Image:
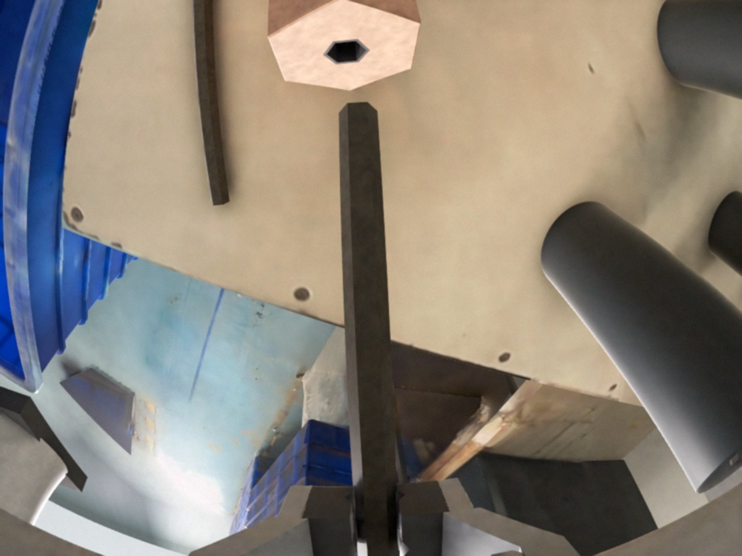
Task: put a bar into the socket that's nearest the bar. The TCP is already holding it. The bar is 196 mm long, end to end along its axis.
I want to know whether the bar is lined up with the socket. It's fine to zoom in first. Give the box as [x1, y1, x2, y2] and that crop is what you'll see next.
[200, 0, 520, 320]
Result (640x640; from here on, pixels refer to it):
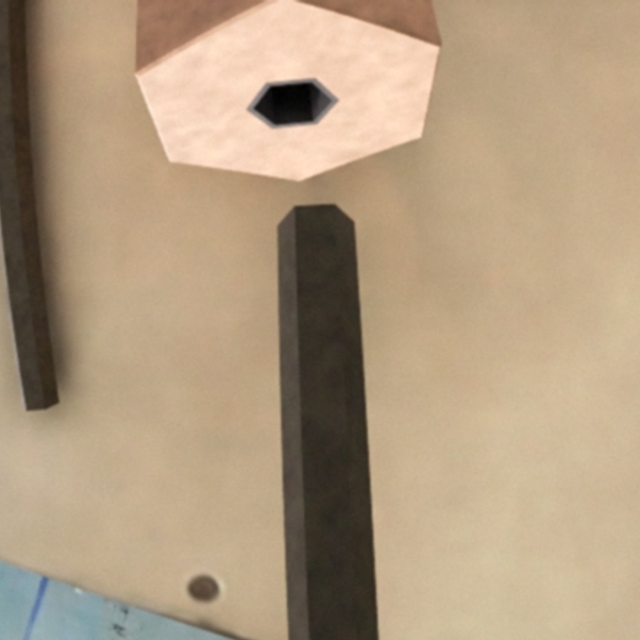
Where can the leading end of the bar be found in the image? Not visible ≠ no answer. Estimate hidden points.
(315, 223)
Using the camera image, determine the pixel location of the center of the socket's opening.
(292, 104)
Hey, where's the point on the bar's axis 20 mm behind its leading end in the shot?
(321, 359)
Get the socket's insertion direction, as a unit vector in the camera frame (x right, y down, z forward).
[-0.10, -0.99, 0.02]
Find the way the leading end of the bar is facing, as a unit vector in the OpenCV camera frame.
[-0.05, -0.99, 0.14]
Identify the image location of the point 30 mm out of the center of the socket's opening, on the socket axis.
(311, 279)
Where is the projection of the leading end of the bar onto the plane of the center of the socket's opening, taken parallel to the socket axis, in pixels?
(300, 85)
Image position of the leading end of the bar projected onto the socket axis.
(306, 239)
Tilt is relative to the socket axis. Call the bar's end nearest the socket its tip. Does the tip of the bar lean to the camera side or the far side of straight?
It leans to the far side, by 7°.
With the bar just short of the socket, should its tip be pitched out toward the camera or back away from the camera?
Out toward the camera
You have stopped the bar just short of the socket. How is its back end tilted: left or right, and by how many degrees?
Left, 3°
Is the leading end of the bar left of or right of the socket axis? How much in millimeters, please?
1.4 mm right
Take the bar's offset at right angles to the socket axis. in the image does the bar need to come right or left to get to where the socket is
left
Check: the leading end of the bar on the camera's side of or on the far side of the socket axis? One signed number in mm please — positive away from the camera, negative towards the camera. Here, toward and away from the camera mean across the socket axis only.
-4.7
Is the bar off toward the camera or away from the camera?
toward the camera
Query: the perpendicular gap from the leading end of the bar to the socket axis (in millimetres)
4.9
